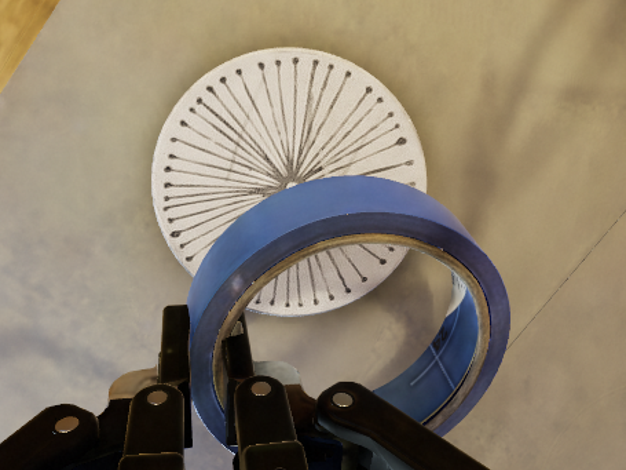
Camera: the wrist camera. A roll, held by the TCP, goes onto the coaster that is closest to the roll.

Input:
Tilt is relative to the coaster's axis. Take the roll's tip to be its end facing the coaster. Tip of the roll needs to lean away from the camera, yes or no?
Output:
Yes
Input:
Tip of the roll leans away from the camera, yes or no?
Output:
No
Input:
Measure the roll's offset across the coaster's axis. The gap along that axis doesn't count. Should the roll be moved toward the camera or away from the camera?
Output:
toward the camera
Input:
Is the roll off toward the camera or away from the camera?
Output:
away from the camera
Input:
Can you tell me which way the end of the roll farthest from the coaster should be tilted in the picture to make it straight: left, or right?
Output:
Left
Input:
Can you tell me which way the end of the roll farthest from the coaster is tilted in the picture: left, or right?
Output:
Right
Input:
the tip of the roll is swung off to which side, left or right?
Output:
left
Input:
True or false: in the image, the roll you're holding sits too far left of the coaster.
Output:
False
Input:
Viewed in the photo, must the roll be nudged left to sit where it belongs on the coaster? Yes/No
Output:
Yes
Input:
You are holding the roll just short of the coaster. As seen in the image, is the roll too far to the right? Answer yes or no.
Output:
Yes
